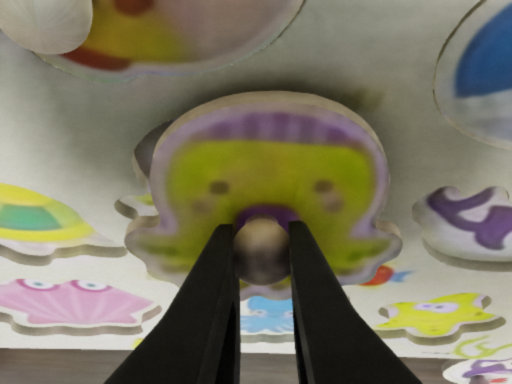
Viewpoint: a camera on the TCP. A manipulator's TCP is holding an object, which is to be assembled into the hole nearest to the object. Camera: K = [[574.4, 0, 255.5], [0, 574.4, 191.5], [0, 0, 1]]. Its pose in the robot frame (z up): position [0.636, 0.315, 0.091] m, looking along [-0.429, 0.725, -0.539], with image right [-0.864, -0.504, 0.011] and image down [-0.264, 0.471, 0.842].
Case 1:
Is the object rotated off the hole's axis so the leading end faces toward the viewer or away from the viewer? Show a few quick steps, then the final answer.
If it were straight, the object would be seen about 60° from end-on
It's seen about 45° from end-on
Its rear end leans 60 - 45 = 15° toward the viewer, so its leading end points away from the viewer
Final answer: away
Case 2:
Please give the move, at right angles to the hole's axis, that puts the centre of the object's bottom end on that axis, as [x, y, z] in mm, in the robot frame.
[-0.8, 12.0, 0.0]
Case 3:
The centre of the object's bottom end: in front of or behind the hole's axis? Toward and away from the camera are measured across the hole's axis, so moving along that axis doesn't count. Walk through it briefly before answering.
Leading end at (265, 213), hole at (241, 195)
Gap along the axis ≈ 11.3 mm
Pushed straight in, it lands at (264, 169)
Its miss has a component of 25.9 px toward the viewer
Scale that way ≈ 2.41 px/mm
Offset = 25.9 / 2.41 = 10.7 mm
Final answer: in front
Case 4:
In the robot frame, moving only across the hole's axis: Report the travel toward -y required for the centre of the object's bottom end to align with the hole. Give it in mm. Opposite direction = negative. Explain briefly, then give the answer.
Move to the right ≈ -5.3 mm, along [-0.86, -0.50, 0.00]
Move away from the viewer ≈ 10.8 mm, along [-0.50, 0.86, 0.00]
y: -5.3 × -0.5 + 10.8 × 0.86 = 11.9 mm
Final answer: -11.9
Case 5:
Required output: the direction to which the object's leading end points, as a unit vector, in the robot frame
[-0.13, 0.21, -0.97]
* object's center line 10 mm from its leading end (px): (266, 249)
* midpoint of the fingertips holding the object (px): (262, 243)
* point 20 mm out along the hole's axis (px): (241, 272)
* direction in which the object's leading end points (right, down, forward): [-0.01, -0.68, 0.73]
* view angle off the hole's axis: 58°
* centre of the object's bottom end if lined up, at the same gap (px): (241, 237)
